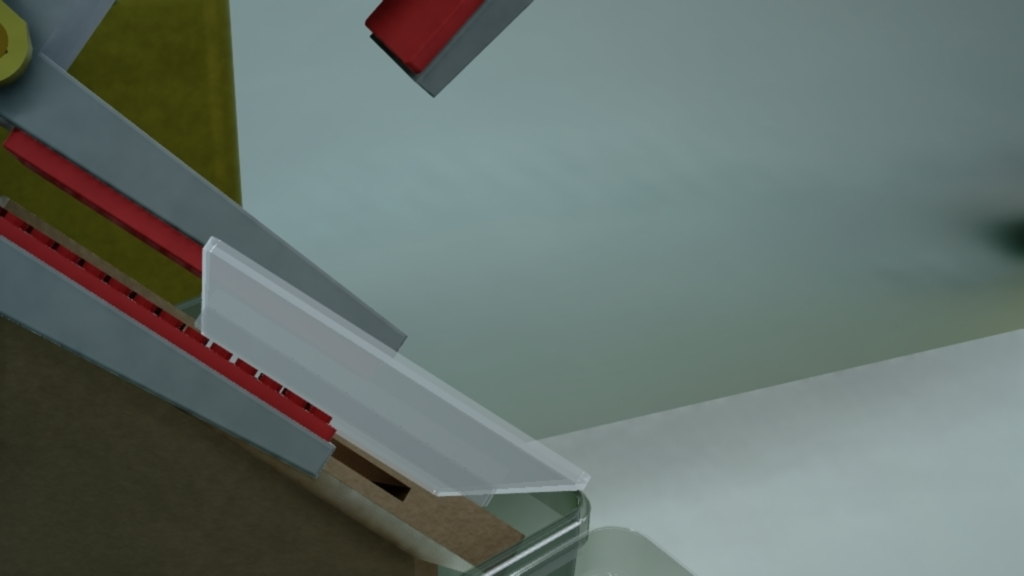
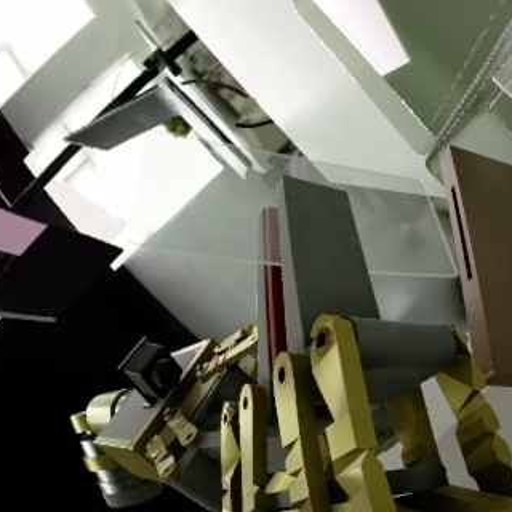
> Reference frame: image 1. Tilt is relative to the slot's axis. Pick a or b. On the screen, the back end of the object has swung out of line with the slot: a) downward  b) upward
b
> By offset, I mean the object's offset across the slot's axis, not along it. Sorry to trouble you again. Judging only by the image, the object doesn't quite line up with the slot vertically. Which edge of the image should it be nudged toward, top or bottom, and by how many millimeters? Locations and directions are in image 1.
Bottom, 1.2 mm
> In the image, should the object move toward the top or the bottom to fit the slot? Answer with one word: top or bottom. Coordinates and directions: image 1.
bottom
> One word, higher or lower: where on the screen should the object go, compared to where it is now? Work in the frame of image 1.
lower
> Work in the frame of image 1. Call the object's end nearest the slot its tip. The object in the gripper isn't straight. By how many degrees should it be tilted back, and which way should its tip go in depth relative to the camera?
13°, tip toward the camera
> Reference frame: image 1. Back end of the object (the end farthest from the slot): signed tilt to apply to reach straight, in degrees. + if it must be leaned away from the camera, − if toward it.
13°
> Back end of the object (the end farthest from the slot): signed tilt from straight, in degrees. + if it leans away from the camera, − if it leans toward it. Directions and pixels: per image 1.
-13°
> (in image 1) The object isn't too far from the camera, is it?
Yes, it is.
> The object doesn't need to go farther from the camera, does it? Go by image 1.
No, it doesn't.
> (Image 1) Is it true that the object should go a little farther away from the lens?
No
